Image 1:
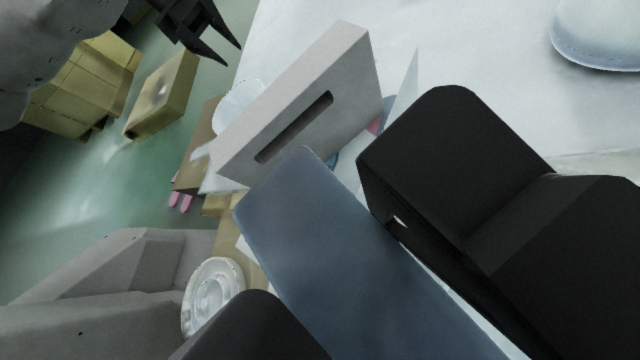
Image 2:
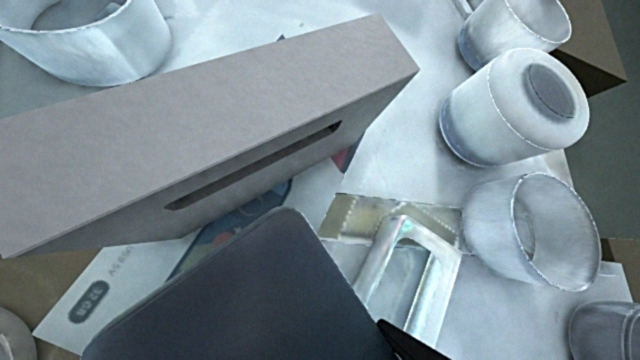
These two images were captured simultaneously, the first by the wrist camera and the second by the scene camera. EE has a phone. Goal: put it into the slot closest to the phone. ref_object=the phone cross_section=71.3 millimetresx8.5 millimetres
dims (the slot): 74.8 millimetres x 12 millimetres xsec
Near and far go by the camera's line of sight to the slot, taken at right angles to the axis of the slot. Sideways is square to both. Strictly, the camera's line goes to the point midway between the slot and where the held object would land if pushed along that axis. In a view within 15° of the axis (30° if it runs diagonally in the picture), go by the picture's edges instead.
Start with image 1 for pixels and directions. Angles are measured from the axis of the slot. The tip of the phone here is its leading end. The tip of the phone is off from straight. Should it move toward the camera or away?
away
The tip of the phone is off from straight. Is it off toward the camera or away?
toward
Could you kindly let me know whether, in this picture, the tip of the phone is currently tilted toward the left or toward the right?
The tip is tilted toward the left.
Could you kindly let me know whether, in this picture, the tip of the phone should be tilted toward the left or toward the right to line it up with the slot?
The tip should be tilted toward the right.
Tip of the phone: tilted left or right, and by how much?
Left by 7.4°
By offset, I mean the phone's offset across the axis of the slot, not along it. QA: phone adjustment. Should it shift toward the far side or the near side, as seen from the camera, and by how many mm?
Near side, 7 mm
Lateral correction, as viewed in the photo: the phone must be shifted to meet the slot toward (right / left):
Right
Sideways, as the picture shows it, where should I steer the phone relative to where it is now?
Further right
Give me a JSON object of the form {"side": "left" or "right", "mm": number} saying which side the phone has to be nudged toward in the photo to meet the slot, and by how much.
{"side": "right", "mm": 35}
